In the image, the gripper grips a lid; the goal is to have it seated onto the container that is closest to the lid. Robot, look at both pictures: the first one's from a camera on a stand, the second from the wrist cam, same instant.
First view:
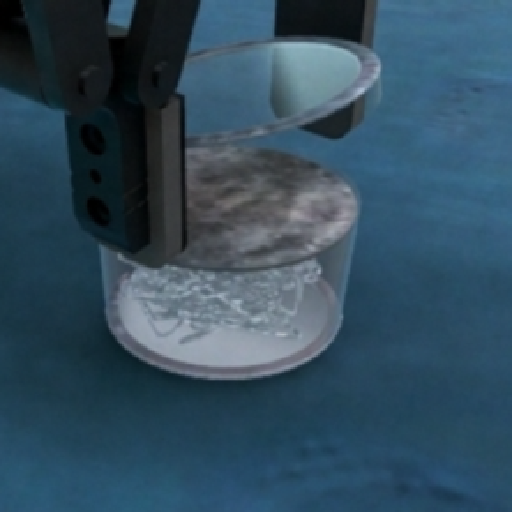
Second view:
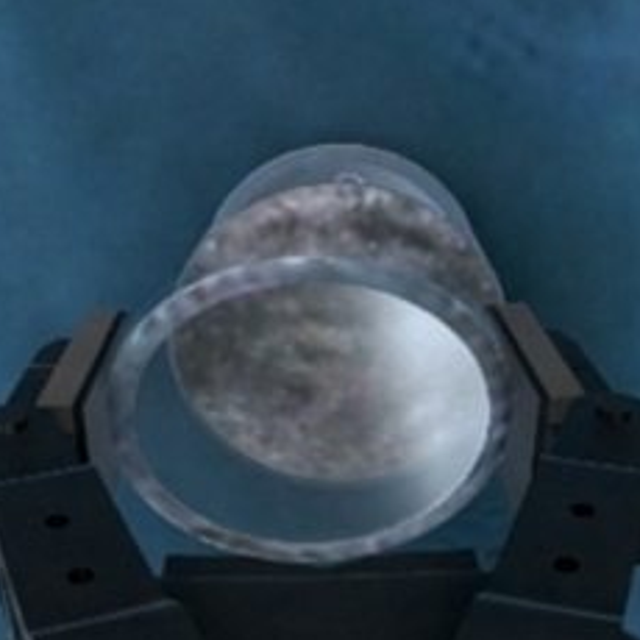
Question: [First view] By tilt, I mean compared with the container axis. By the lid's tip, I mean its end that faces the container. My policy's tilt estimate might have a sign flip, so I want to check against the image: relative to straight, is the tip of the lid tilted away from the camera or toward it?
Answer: The tip is tilted toward the camera.

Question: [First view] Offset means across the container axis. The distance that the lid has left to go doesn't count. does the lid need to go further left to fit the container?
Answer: yes

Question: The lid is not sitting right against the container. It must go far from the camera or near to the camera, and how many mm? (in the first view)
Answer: Near to the camera, by 3.6 mm.

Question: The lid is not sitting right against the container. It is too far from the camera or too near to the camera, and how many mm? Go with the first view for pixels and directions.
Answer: Too far from the camera, by 3.6 mm.

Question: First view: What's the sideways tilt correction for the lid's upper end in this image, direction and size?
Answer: Right, 11°

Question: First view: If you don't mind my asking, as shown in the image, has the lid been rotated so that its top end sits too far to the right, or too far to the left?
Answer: Its top end sits 11° too far to the left.
